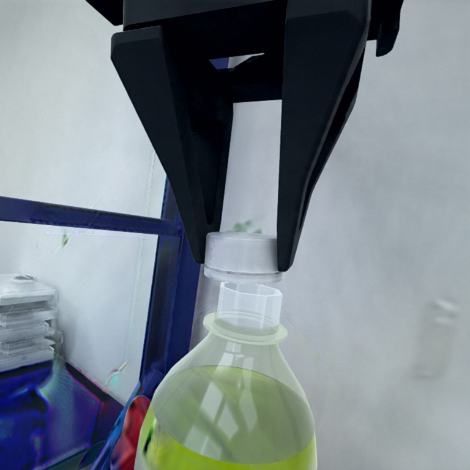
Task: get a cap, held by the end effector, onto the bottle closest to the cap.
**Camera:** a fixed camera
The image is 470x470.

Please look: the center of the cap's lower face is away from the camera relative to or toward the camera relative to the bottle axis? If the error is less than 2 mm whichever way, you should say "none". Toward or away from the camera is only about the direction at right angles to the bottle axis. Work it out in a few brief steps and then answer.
Bottom at (243, 275), bottle at (250, 288)
Gap along the axis ≈ 4.0 mm
Pushed straight on, it lands at (242, 285)
Its miss has a component of 1.9 px away from the camera
Scale that way ≈ 0.47 px/mm
Offset = 1.9 / 0.47 = 4.0 mm
Final answer: away

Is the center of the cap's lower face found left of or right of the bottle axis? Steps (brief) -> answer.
Bottom at (243, 275), bottle at (250, 288)
Gap along the axis ≈ 4.0 mm
Pushed straight on, it lands at (242, 285)
Its miss has a component of 8.7 px left
Scale that way ≈ 2.59 px/mm
Offset = 8.7 / 2.59 = 3.4 mm
Final answer: left

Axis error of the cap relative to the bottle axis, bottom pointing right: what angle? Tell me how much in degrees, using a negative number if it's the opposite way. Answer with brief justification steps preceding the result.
Bottom at (243, 275)
10 mm back along its center line: (245, 249)
If it were straight, that would be at (246, 249)
The difference has a component of 1.9 px left
At about 2.56 px/mm, that's 1.9 / 2.56 = 0.7 mm
Its top leans asin(0.7 / 10) = 4° that way, so its bottom points right
Final answer: 4

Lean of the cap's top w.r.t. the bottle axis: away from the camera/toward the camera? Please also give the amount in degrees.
toward, 3°

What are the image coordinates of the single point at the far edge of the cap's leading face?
(244, 268)

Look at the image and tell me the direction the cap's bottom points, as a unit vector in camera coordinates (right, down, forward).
[-0.06, 1.00, 0.07]

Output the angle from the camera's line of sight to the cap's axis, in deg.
79°

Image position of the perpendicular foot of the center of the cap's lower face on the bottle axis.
(251, 277)

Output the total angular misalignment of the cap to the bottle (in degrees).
5°
